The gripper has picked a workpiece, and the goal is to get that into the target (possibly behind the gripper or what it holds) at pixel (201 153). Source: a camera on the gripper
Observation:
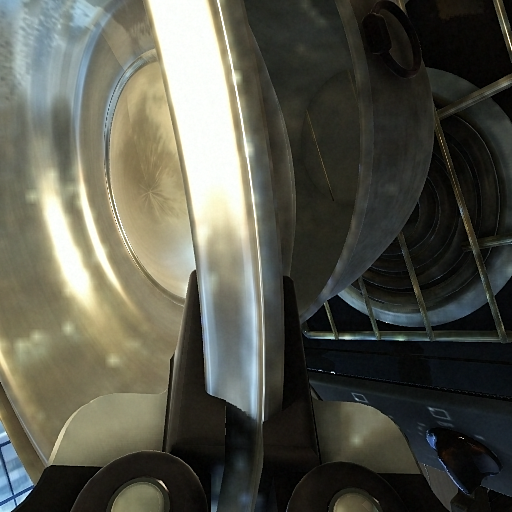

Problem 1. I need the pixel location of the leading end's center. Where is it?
(170,188)
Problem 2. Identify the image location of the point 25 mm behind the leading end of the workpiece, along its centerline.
(119,195)
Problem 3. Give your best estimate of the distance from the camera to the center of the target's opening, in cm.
19.8 cm
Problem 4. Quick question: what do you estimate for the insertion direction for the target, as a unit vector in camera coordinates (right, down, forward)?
[0.77, -0.22, 0.59]
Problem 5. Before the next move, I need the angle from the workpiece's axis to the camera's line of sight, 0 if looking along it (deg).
56
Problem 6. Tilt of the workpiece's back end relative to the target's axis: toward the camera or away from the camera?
toward
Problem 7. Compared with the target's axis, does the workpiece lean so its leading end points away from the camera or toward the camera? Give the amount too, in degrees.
8° away
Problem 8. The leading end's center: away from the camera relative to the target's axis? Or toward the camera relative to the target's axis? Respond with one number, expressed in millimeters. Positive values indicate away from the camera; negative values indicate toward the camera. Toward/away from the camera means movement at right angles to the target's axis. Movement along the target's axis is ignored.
-10.6
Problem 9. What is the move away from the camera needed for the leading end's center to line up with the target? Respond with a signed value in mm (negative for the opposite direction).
10.6
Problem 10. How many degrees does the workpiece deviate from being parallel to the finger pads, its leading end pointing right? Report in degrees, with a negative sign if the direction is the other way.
45
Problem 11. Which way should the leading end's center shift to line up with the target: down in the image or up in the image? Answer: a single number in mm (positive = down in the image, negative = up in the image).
-15.0
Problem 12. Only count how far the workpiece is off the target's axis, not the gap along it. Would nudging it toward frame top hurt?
No
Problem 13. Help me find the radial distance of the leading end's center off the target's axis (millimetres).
18.4
